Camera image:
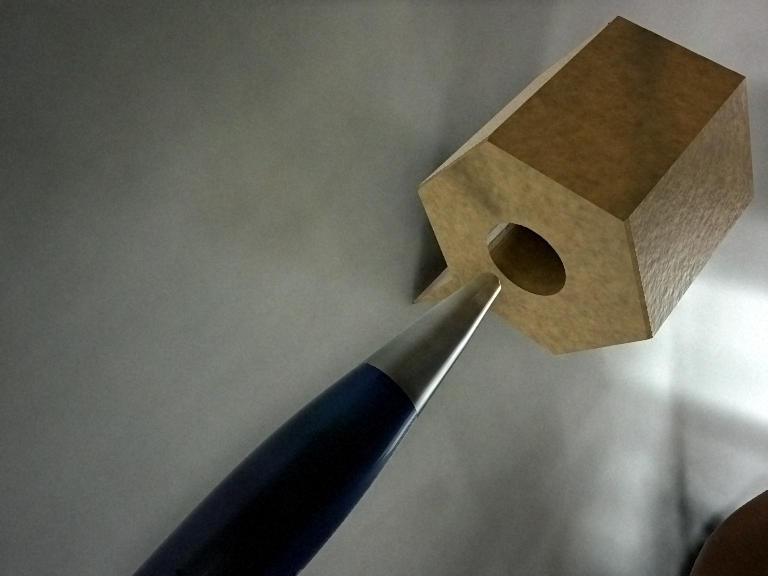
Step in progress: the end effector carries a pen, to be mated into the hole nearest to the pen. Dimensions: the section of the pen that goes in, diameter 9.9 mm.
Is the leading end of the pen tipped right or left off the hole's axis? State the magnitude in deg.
right, 1 degree

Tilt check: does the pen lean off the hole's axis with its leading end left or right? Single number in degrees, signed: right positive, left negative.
1

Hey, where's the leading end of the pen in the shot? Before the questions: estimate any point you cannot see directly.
(493, 279)

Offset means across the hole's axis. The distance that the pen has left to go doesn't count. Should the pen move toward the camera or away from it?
away

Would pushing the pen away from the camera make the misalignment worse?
No

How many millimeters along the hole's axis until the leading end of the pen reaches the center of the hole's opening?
5.8 mm

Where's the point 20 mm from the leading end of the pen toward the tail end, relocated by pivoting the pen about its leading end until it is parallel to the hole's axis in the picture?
(382, 400)

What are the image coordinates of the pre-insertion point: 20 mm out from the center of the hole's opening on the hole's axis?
(422, 373)

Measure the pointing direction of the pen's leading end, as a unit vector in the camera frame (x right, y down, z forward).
[0.67, -0.62, 0.41]

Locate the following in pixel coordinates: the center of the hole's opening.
(524, 260)

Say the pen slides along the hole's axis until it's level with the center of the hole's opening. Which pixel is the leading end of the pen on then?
(521, 249)

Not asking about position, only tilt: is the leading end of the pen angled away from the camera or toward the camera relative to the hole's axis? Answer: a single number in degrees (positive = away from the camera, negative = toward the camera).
-1
